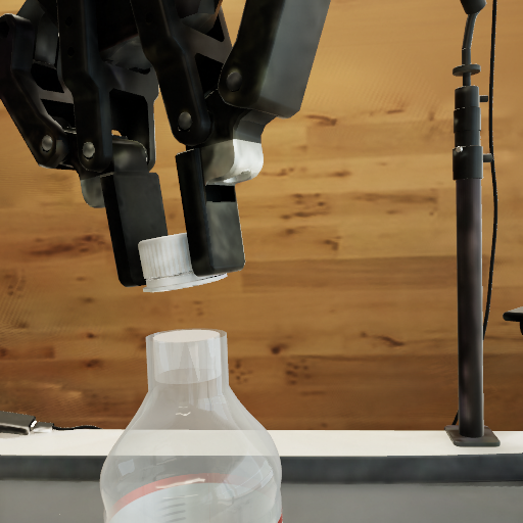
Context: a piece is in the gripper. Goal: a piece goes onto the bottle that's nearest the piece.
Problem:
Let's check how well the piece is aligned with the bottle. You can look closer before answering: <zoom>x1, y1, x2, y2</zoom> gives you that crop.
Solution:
<zoom>120, 220, 280, 380</zoom>
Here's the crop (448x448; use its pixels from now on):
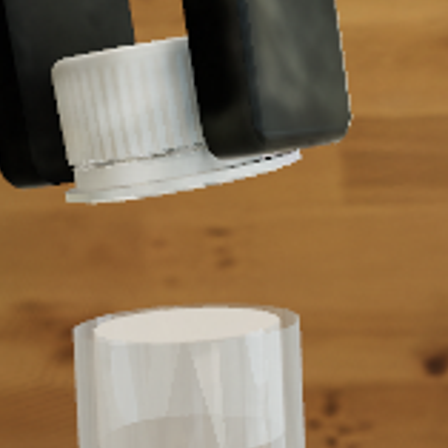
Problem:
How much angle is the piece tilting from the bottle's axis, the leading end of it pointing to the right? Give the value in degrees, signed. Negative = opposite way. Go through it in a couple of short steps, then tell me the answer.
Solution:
Leading end at [185, 182]
10 mm back along its center line: [169, 98]
If it were straight, that would be at [181, 96]
The difference has a component of 11.9 px to the left
At about 8.73 px/mm, that's 11.9 / 8.73 = 1.4 mm
Its back end leans asin(1.4 / 10) = 8° that way, so its leading end points to the right
=> 8
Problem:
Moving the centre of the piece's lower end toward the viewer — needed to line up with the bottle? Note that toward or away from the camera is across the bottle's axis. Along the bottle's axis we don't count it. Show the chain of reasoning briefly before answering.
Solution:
Leading end at [185, 182], bottle at [187, 323]
Gap along the axis ≈ 17.4 mm
Pushed straight on, it lands at [192, 331]
Its miss has a component of 8.2 px toward the viewer
Scale that way ≈ 1.52 px/mm
Offset = 8.2 / 1.52 = 5.4 mm
=> No
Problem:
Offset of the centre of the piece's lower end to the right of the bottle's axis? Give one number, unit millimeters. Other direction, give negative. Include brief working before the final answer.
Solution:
Leading end at [185, 182], bottle at [187, 323]
Gap along the axis ≈ 17.4 mm
Pushed straight on, it lands at [192, 331]
Its miss has a component of 4.5 px to the right
Scale that way ≈ 8.54 px/mm
Offset = 4.5 / 8.54 = 0.5 mm
=> 0.5
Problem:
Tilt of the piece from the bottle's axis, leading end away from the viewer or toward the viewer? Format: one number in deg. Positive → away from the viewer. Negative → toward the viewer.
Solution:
-1
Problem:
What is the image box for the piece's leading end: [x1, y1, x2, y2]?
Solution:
[67, 160, 301, 207]
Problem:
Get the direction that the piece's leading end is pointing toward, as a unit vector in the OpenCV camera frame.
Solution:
[0.17, 0.98, 0.05]
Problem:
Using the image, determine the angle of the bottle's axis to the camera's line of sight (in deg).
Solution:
80
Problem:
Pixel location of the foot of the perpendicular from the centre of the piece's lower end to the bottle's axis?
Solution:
[180, 179]
